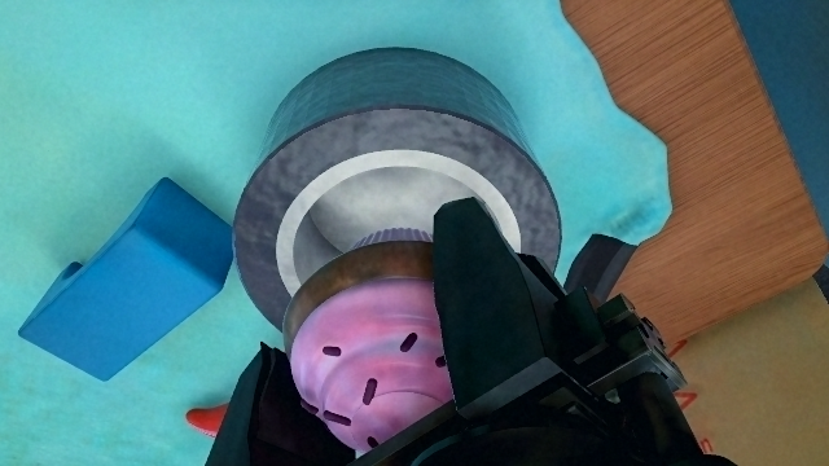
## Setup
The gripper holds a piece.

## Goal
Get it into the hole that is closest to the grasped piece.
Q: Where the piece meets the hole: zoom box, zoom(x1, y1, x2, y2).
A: zoom(230, 96, 600, 466)
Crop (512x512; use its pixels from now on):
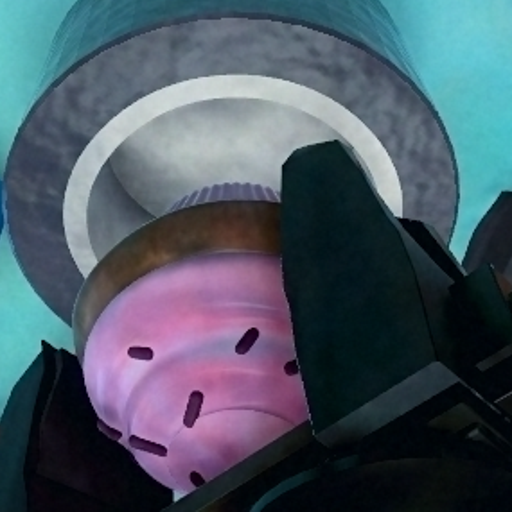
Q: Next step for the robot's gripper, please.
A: Move the piece 2.8 mm to the near side. Then guide it straight in.
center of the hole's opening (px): (234, 226)
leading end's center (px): (236, 248)
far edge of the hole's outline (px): (238, 330)
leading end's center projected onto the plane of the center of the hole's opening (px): (235, 238)
